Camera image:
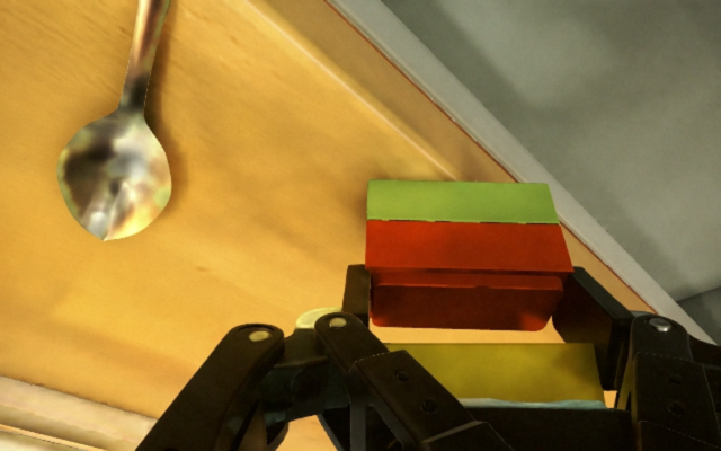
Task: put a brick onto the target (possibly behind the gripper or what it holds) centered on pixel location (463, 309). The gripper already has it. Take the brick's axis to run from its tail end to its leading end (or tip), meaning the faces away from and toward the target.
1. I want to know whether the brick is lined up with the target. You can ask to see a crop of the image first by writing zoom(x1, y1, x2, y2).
zoom(280, 81, 650, 451)
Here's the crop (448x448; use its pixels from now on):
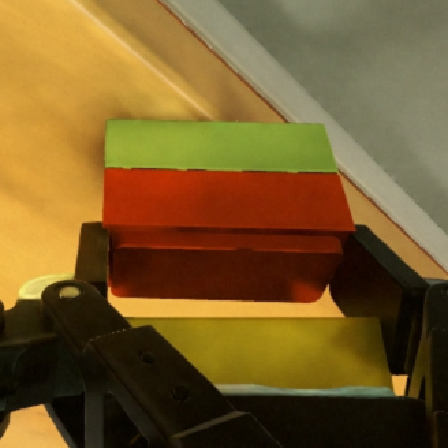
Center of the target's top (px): (221,276)
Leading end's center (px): (227,327)
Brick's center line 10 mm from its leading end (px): (230,369)
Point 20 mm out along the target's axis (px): (229,347)
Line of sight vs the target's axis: 59 degrees
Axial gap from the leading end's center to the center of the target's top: 14.7 mm
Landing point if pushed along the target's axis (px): (221,276)

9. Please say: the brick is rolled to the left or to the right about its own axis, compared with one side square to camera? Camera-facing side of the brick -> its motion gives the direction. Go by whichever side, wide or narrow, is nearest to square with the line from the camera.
Right

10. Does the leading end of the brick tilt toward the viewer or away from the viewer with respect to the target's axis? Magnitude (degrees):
18 degrees toward

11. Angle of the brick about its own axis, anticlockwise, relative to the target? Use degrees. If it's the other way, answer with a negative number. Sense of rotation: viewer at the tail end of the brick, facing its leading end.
0

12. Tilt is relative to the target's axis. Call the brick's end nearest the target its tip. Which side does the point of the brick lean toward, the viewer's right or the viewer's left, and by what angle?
The viewer's right, 2°

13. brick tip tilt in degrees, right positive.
2
